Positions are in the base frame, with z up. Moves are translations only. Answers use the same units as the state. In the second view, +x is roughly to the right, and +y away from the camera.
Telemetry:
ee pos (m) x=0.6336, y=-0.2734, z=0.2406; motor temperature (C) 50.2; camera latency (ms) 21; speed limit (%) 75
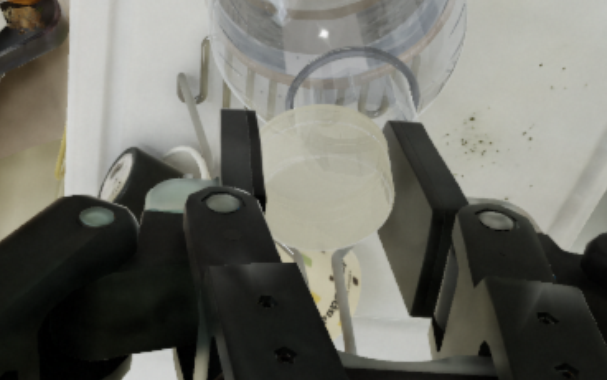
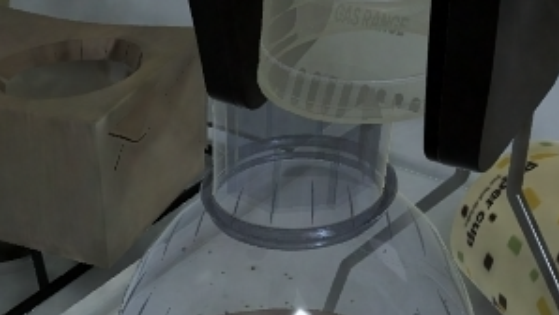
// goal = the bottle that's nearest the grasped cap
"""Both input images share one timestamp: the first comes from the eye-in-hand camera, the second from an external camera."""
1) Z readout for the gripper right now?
0.2406
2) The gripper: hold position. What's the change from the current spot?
x=0.0000, y=0.0000, z=0.0000
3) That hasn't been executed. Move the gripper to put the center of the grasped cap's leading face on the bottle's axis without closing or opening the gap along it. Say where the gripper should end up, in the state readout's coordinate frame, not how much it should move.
x=0.6264, y=-0.2678, z=0.2406
